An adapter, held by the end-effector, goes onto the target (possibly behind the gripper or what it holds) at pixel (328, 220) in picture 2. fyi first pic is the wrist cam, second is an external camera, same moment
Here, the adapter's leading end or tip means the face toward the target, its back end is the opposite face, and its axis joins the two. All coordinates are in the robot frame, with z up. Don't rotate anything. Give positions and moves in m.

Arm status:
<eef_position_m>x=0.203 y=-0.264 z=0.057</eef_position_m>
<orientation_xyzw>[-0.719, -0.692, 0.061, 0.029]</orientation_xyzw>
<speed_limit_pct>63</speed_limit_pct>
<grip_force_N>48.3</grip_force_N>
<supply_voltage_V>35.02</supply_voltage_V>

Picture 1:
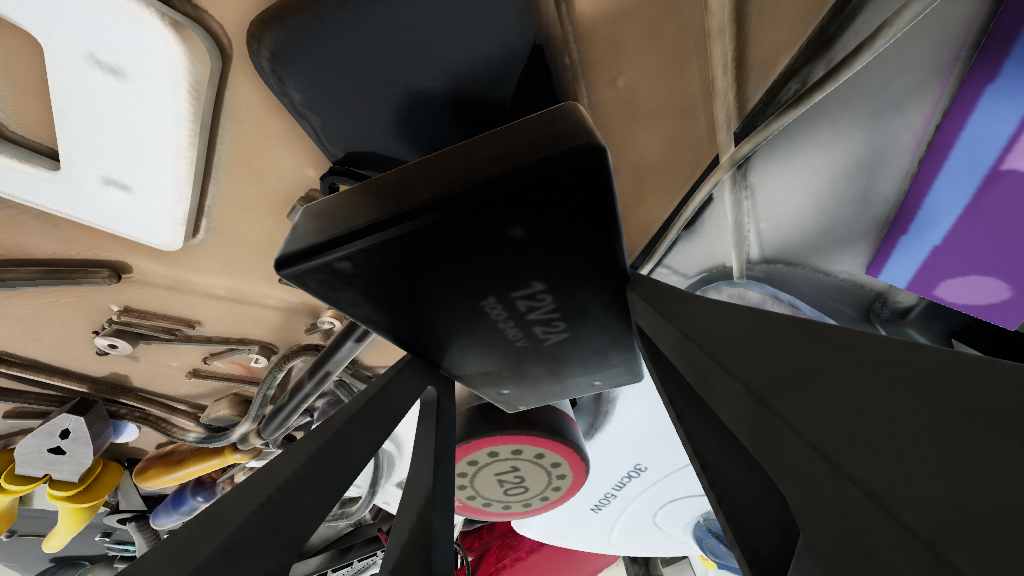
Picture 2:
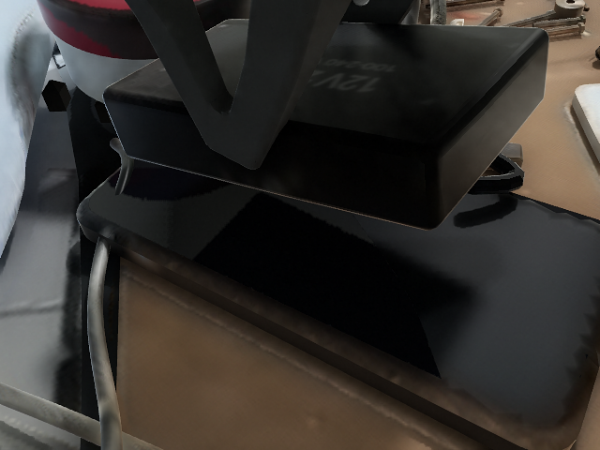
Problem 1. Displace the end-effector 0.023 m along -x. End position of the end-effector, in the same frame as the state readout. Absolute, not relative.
x=0.180 y=-0.264 z=0.057
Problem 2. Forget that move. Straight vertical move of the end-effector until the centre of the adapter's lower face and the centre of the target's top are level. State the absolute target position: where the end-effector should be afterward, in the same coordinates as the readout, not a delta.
x=0.203 y=-0.264 z=0.024
